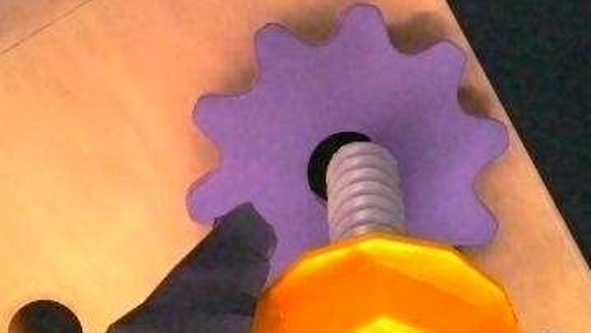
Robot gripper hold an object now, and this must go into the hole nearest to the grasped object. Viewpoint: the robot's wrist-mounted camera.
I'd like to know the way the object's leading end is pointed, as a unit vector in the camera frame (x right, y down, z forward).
[0.03, -0.54, 0.84]
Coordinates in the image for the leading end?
(362,170)
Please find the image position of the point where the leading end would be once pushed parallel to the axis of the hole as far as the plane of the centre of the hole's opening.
(359,167)
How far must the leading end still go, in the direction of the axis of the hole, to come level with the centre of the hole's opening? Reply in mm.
Hard to tell when looking along the axis: roughly 0 to 7 mm. A look from the side would settle it.
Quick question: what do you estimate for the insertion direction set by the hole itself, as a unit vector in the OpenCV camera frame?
[-0.03, -0.19, 0.98]
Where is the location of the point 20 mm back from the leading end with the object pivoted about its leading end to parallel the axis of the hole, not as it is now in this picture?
(379,188)
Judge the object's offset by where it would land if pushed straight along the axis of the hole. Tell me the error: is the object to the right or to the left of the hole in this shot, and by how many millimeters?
To the right, 2 millimeters
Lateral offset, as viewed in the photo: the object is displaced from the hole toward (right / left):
Right
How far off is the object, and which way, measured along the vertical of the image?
1 mm toward the top
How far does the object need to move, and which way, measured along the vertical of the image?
1 mm toward the bottom
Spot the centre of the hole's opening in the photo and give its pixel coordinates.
(348,172)
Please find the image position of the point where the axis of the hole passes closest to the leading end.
(351,175)
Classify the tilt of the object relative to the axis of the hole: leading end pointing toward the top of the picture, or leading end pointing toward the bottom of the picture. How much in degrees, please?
Up, 21 degrees
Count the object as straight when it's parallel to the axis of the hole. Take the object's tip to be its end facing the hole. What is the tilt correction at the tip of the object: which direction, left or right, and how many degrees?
Left, 3°
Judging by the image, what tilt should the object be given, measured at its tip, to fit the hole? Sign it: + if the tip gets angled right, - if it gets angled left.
-3°
